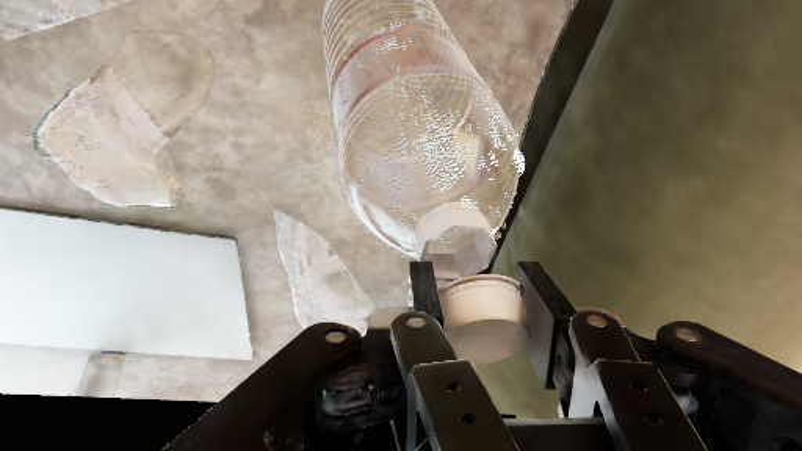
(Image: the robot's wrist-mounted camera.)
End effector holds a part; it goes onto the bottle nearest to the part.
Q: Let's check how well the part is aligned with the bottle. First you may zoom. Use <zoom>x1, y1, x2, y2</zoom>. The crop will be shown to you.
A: <zoom>390, 170, 590, 370</zoom>
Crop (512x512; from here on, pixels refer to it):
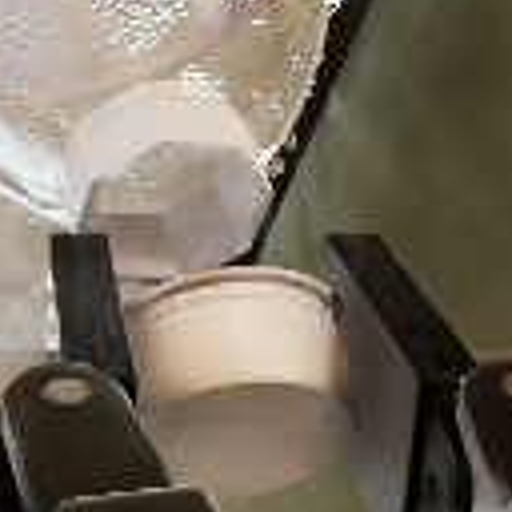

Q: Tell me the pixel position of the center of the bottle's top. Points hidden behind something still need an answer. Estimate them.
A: (172, 217)

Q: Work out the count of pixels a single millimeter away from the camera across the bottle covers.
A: 5.8

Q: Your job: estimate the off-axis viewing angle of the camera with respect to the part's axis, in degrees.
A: 58°

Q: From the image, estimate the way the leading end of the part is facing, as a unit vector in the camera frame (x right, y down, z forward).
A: [-0.09, -0.74, 0.66]

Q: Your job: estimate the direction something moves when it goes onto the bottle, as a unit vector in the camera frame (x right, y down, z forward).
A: [-0.15, -0.65, 0.75]

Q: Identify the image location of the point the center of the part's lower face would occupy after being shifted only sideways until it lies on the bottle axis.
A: (195, 285)

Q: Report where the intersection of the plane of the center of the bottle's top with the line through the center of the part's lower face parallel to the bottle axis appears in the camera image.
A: (195, 272)

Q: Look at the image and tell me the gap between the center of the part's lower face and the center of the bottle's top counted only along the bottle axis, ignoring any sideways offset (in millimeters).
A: 11 mm

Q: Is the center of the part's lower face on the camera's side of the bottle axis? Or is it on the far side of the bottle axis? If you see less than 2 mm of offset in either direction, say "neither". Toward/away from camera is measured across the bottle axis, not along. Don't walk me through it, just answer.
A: far side

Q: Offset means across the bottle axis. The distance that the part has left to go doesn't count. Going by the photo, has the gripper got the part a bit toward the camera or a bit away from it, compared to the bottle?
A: A bit away from the camera, 11 mm.

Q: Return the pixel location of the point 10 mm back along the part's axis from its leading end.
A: (234, 414)

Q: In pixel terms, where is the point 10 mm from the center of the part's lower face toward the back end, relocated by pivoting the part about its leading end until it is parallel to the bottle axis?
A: (240, 407)

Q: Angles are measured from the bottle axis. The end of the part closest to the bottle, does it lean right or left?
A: It leans right.

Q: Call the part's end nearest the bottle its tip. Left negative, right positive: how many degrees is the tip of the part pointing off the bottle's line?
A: 5°

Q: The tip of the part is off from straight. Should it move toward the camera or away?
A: away

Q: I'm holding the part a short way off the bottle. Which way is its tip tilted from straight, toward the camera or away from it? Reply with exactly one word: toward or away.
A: toward
